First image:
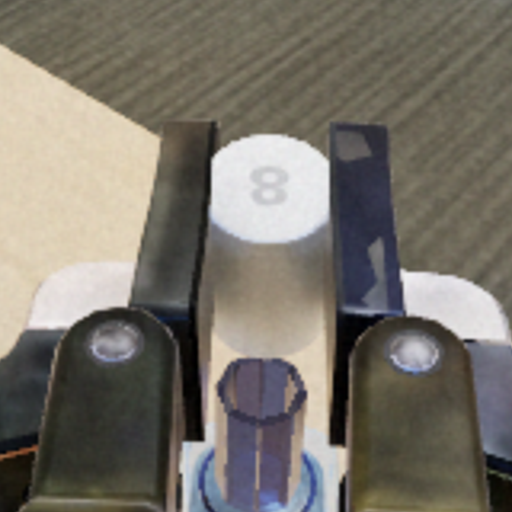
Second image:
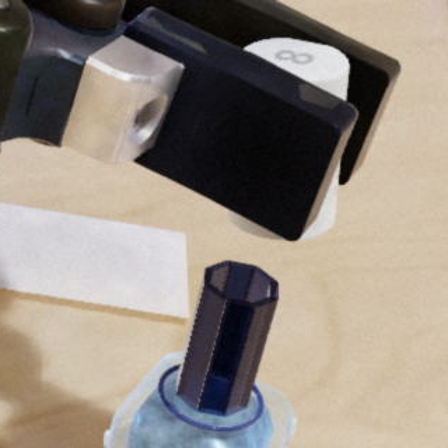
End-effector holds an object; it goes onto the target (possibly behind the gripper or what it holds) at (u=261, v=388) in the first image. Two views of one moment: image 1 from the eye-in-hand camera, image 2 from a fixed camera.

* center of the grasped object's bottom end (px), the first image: (267, 303)
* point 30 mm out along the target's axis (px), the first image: (266, 248)
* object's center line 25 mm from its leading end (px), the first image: (269, 197)
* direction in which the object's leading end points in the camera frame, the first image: [0.02, 0.64, 0.77]
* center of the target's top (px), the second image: (242, 283)
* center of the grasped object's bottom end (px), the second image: (279, 215)
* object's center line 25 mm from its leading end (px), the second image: (292, 72)
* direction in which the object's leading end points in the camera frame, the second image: [-0.04, 0.85, 0.52]
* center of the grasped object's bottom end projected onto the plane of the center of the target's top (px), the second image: (258, 291)
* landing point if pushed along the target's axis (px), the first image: (264, 370)

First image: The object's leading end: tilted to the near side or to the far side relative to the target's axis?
far side

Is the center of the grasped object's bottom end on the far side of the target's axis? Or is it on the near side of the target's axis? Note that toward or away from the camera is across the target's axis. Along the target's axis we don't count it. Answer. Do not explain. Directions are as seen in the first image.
far side

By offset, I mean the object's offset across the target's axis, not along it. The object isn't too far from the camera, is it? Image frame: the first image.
Yes, it is.
